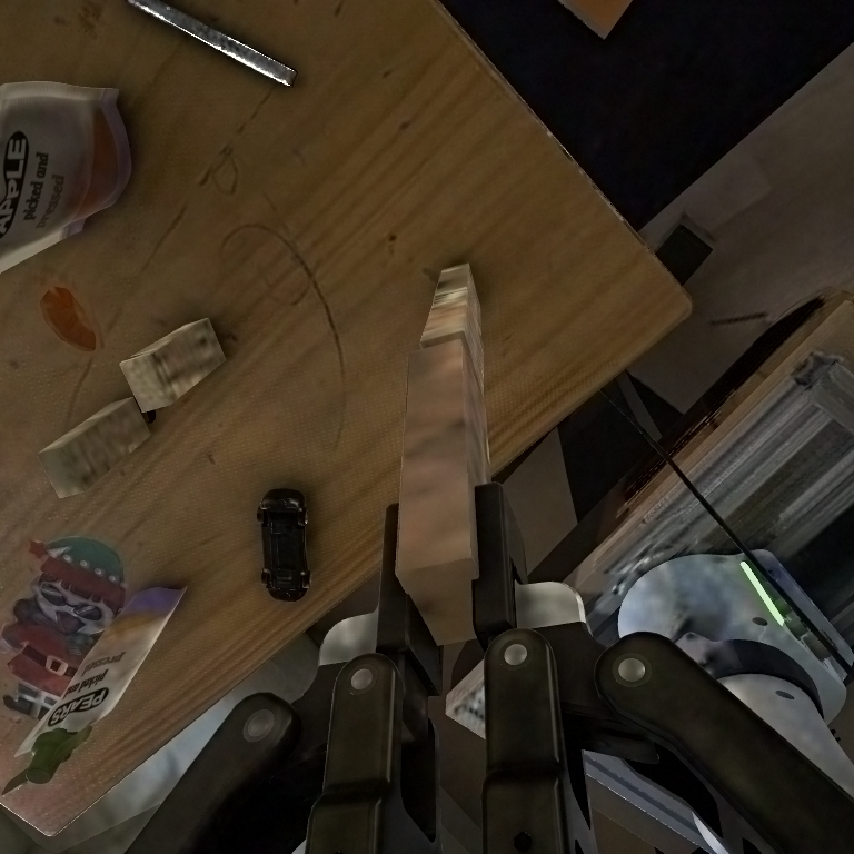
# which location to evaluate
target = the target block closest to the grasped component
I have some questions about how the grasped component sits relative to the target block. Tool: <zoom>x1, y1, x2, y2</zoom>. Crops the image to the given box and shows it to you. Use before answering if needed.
<zoom>230, 210, 670, 650</zoom>
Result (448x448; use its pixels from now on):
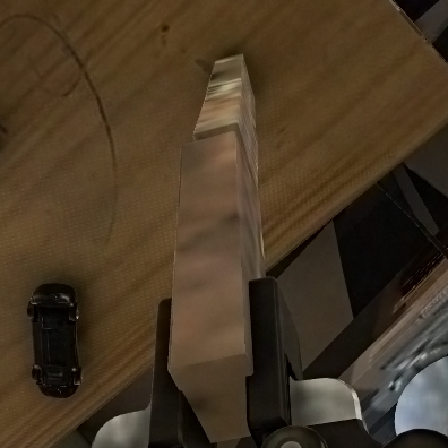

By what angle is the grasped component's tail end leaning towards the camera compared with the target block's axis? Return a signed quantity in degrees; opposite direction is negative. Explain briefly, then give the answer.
If it were straight, the grasped component would be seen about 18° from end-on
It's seen about 35° from end-on
Its tail end leans 35 - 18 = 17° away from the camera, so its leading end points towards the camera
=> -17

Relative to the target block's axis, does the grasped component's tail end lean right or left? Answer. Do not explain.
right

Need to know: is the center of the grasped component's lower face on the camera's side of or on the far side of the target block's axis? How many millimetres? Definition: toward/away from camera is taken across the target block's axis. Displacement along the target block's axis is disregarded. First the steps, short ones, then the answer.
Leading end at [221, 174], target block at [225, 164]
Gap along the axis ≈ 35.3 mm
Pushed straight on, it lands at [226, 139]
Its miss has a component of 25.3 px towards the camera
Scale that way ≈ 3.02 px/mm
Offset = 25.3 / 3.02 = 8.4 mm
=> camera's side, 8.4 mm

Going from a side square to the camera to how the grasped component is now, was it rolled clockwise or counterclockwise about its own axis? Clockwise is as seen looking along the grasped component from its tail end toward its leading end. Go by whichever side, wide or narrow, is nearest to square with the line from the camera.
counterclockwise

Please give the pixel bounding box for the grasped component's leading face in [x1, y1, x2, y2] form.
[180, 129, 260, 214]

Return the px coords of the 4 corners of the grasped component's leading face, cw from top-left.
[180, 144], [234, 129], [260, 202], [209, 214]

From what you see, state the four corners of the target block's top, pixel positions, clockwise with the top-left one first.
[191, 134], [237, 121], [258, 194], [214, 206]

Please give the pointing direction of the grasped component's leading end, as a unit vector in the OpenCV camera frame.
[0.01, -0.63, 0.78]

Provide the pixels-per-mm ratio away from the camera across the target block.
3.0

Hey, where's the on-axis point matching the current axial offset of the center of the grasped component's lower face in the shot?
[220, 203]

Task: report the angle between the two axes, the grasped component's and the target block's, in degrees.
17°
